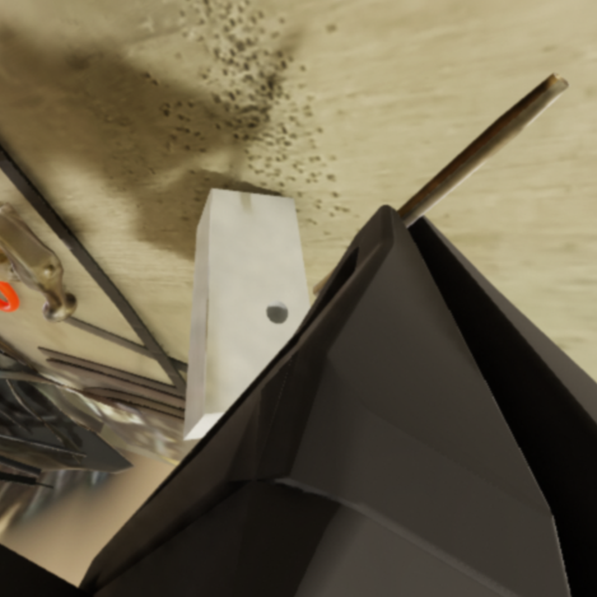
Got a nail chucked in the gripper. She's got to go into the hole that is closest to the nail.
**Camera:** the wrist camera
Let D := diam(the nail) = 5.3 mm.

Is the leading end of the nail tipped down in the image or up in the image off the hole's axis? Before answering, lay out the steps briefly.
Leading end at (318,292)
50 mm back along its center line: (405,215)
If it were straight, that would be at (396,204)
The difference has a component of 9.2 px down in the image
At about 3.27 px/mm, that's 9.2 / 3.27 = 2.8 mm
Its back end leans asin(2.8 / 50) = 3° that way, so its leading end points up in the image
=> Up
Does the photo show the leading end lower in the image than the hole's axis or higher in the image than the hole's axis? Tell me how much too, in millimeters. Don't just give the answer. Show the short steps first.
Leading end at (318,292), hole at (277,312)
Gap along the axis ≈ 31.5 mm
Pushed straight in, it lands at (286,328)
Its miss has a component of 15.0 px down in the image
Scale that way ≈ 2.6 px/mm
Offset = 15.0 / 2.6 = 5.8 mm
=> Lower, 5.8 mm
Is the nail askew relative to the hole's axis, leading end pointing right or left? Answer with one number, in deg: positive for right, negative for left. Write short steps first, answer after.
Leading end at (318,292)
50 mm back along its center line: (405,215)
If it were straight, that would be at (396,204)
The difference has a component of 8.0 px right
At about 3.59 px/mm, that's 8.0 / 3.59 = 2.2 mm
Its back end leans asin(2.2 / 50) = 3° that way, so its leading end points left
=> -3
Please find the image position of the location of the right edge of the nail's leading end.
(325,294)
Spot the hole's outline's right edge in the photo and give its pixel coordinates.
(288,314)
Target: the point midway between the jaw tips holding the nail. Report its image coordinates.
(389,224)
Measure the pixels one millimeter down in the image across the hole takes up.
2.5
